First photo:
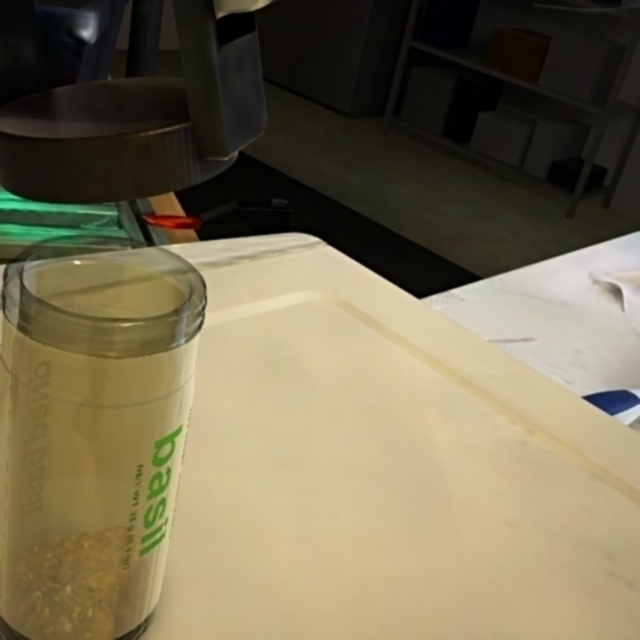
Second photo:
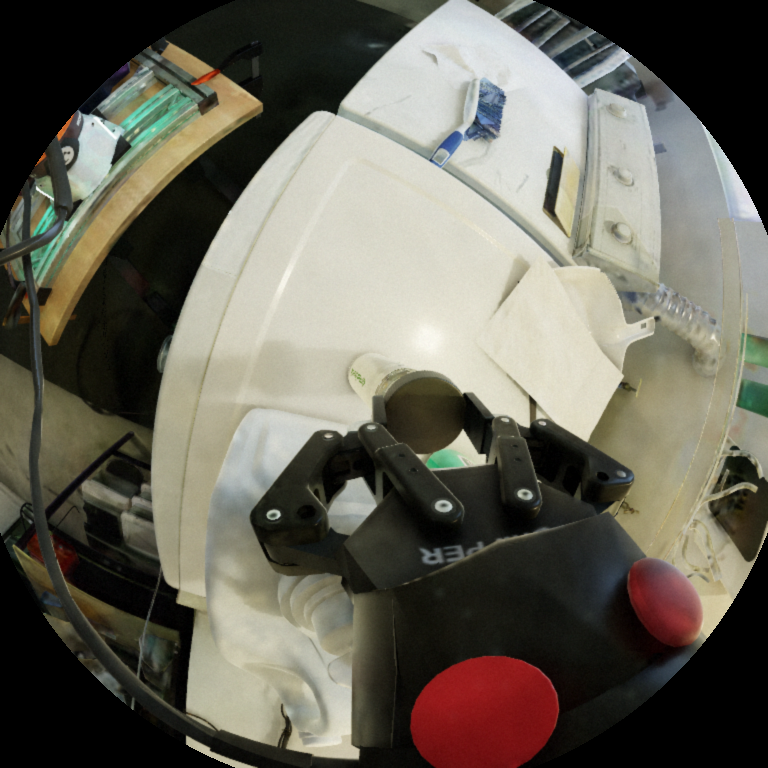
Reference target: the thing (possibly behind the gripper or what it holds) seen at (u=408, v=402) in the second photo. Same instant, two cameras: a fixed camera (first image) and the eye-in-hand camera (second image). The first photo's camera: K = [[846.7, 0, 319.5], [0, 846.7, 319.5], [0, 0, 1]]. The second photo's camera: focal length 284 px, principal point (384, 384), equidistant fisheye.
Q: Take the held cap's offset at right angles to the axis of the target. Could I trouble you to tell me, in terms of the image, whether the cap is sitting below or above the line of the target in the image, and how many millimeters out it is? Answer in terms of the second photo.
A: Above, 3 mm

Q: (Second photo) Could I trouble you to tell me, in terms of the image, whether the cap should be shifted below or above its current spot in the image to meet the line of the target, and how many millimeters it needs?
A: Below, 3 mm

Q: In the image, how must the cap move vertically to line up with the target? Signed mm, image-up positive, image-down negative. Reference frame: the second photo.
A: -3 mm

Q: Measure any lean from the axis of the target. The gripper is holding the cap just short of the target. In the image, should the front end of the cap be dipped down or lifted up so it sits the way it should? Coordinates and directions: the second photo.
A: down

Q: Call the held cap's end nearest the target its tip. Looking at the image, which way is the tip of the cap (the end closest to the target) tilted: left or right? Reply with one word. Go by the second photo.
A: right

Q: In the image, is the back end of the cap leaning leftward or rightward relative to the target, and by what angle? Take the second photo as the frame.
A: Leftward, 13.4°

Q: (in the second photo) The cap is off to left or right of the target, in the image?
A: Left

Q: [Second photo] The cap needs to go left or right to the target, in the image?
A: Right
